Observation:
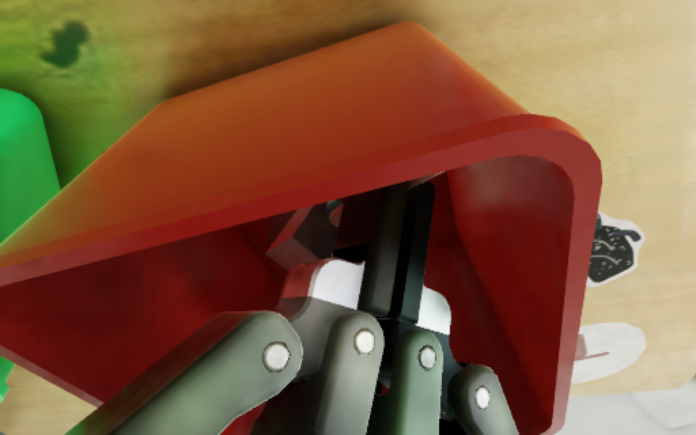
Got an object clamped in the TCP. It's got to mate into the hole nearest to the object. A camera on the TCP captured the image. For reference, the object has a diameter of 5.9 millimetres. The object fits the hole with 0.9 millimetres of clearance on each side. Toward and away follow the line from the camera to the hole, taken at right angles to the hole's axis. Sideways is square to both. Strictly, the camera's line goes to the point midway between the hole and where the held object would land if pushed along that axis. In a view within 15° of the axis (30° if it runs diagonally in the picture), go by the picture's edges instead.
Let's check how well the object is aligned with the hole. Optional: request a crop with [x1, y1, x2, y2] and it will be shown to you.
[280, 140, 420, 280]
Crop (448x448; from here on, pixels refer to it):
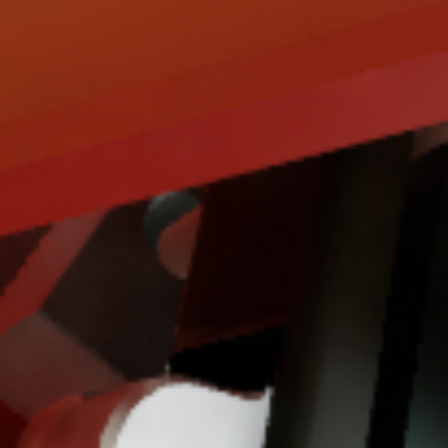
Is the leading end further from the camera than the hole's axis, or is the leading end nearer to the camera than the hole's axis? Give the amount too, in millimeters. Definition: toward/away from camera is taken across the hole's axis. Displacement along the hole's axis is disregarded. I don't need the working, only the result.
Nearer, 3.1 mm
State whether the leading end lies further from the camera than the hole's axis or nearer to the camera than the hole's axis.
Nearer
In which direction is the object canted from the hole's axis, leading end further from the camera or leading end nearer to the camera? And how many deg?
Hard to tell from this view: somewhere between 30° nearer and 10° further. A closer look or another angle would help.
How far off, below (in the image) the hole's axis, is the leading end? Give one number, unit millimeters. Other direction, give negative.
2.5
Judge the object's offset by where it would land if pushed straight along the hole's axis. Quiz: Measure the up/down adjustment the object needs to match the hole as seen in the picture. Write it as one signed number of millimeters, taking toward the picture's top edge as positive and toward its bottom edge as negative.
+2.5 mm
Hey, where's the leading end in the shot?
[175, 255]
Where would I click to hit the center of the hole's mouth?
[178, 226]
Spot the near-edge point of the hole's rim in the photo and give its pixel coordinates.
[149, 243]
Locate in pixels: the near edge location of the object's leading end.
[155, 266]
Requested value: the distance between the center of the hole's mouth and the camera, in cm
13.6 cm
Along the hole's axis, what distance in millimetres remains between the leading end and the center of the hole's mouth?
2.2 mm
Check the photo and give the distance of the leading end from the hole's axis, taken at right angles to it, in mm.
4.0 mm
